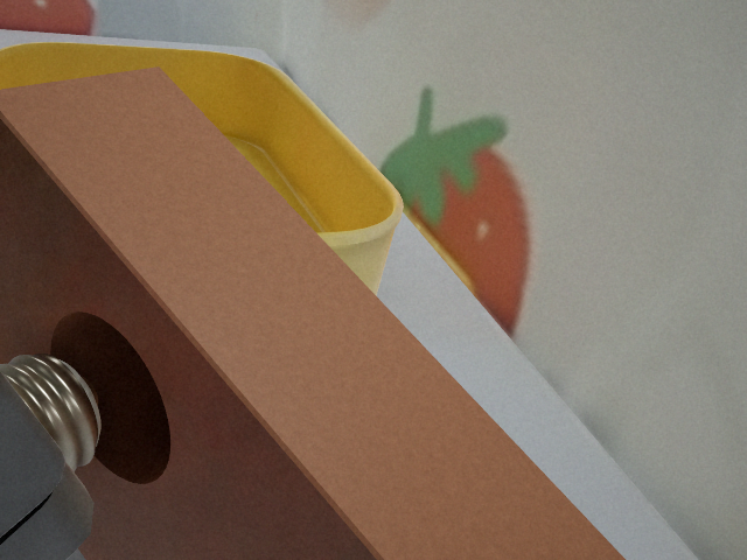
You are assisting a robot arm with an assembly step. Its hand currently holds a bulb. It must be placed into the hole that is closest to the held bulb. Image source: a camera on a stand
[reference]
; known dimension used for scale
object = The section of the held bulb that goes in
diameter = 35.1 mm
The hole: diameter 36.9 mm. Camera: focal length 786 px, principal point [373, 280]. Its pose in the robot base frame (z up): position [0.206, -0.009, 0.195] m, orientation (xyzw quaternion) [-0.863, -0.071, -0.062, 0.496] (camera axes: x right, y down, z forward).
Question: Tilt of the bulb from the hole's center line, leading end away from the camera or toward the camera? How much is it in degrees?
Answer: 2° toward
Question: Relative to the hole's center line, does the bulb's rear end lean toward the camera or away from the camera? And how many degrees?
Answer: 2° away
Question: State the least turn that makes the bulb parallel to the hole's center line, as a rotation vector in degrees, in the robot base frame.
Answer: [-2, 2, 0]
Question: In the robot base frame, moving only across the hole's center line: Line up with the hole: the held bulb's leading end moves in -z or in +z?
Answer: +z
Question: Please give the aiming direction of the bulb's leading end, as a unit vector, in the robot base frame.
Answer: [0.55, 0.84, 0.05]
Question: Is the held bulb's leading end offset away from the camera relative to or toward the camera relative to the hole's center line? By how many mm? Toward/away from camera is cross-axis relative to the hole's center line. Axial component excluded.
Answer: 4.6 mm away
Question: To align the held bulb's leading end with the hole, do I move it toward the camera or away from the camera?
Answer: toward
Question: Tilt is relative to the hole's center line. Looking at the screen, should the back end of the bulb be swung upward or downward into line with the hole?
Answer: upward
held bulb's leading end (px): [89, 390]
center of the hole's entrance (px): [107, 399]
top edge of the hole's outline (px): [64, 316]
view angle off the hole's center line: 62°
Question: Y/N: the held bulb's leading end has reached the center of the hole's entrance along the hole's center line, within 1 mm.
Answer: yes
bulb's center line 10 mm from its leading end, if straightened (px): [45, 412]
